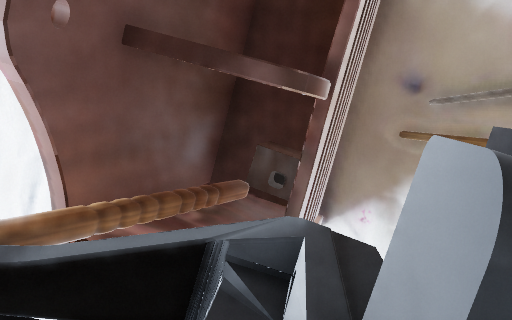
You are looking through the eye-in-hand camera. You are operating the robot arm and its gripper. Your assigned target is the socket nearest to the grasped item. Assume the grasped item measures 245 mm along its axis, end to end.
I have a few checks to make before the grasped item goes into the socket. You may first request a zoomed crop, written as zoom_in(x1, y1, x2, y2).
zoom_in(210, 140, 310, 240)
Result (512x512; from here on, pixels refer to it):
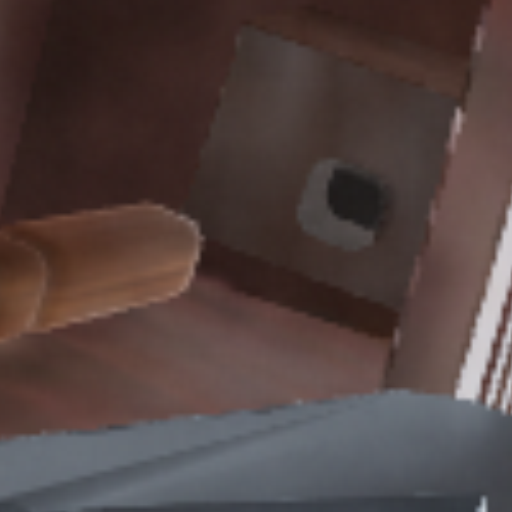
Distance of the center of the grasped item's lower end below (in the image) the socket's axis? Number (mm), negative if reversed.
-0.2
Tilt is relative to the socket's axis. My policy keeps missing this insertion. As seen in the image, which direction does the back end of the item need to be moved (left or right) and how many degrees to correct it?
Right, 8 degrees
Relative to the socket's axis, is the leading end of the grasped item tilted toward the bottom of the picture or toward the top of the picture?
Down
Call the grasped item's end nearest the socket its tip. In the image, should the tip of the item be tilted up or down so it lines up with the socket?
up
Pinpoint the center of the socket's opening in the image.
(342, 204)
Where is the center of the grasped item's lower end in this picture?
(161, 249)
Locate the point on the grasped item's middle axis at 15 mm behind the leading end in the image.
(84, 265)
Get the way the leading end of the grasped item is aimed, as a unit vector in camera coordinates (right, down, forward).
[0.38, -0.03, 0.93]
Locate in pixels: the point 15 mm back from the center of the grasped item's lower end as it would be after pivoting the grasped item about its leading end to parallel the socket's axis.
(110, 277)
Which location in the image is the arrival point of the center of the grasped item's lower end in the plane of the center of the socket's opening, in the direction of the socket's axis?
(252, 199)
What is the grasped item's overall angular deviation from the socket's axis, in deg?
9
